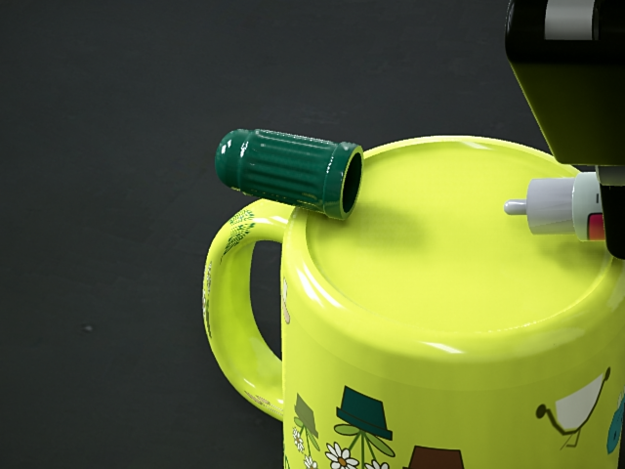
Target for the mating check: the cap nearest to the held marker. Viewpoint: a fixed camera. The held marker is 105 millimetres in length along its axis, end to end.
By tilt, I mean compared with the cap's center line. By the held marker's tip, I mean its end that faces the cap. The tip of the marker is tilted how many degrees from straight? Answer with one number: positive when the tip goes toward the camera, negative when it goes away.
-6°
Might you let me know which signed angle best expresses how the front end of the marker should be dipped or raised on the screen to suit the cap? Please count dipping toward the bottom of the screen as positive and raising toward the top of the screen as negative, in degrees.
-13°
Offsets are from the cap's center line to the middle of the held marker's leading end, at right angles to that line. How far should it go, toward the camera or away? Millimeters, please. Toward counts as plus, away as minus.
+4.4 mm
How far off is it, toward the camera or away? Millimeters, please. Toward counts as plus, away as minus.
-4.4 mm
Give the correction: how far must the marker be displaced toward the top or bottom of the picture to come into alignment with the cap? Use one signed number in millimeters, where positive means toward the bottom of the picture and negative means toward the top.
+1.4 mm
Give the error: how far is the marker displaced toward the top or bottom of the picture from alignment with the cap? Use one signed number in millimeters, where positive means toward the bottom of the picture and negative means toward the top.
-1.4 mm
